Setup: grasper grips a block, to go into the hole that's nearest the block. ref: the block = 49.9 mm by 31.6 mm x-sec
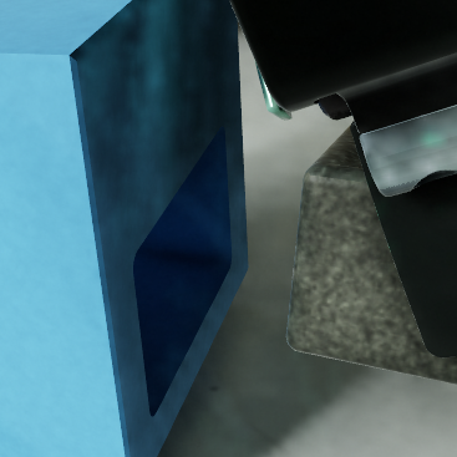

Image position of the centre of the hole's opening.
(190, 262)
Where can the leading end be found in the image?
(322, 220)
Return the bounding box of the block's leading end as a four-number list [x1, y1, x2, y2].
[281, 113, 355, 351]
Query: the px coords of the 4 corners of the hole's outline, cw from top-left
(224, 121), (232, 264), (150, 423), (131, 259)
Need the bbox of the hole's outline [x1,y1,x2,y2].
[131, 121, 232, 423]
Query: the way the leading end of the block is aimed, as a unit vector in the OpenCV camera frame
[-0.91, -0.16, 0.39]
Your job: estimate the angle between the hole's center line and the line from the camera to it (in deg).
73 degrees
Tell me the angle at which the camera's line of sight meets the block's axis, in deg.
81 degrees
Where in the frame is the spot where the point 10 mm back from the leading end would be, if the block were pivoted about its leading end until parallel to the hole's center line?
(379, 226)
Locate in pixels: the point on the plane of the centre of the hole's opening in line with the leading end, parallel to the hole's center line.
(204, 209)
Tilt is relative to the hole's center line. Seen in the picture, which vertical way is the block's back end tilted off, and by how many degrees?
Down, 3°
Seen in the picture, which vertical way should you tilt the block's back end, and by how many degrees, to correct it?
Up, 3°
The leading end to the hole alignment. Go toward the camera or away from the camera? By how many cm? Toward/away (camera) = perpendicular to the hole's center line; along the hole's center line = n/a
Toward, 0.57 cm
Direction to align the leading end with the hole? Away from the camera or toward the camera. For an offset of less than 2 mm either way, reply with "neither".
Toward
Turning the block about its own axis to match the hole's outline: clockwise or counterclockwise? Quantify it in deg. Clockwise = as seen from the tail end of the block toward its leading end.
Counterclockwise, 14 degrees
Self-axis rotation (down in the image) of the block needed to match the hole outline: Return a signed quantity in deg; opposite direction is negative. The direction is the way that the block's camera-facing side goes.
14
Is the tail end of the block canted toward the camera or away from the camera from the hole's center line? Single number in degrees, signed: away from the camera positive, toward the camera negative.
1
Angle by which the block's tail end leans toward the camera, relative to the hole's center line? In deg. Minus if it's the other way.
-1
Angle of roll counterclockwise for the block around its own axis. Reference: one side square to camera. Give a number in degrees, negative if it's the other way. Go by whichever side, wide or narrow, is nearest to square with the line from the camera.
17
